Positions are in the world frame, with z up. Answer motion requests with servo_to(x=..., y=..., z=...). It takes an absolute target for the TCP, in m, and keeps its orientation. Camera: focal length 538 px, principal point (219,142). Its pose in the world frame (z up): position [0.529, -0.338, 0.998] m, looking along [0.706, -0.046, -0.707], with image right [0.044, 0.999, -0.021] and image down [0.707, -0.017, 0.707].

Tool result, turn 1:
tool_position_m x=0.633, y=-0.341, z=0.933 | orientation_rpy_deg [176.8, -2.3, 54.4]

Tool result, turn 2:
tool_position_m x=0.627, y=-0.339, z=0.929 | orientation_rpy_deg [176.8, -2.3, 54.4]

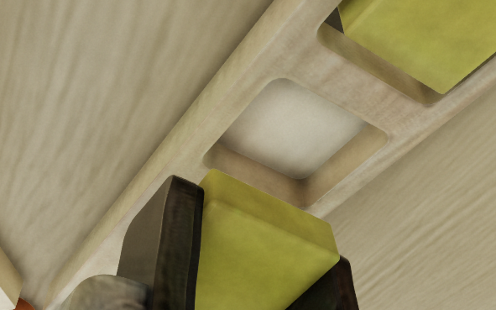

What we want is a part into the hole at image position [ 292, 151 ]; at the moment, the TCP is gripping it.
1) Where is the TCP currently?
x=0.627, y=-0.339, z=0.929
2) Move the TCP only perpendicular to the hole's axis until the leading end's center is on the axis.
servo_to(x=0.634, y=-0.323, z=0.929)
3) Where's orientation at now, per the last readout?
[176.8, -2.3, 54.4]
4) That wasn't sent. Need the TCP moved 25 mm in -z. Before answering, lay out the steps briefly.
Now at x=0.627, y=-0.339, z=0.929
Move by x=0.000, y=0.000, z=-0.025
x: 0.627 + 0.000 = 0.627
y: -0.339 + 0.000 = -0.339
z: 0.929 - 0.025 = 0.904
=> servo_to(x=0.627, y=-0.339, z=0.904)
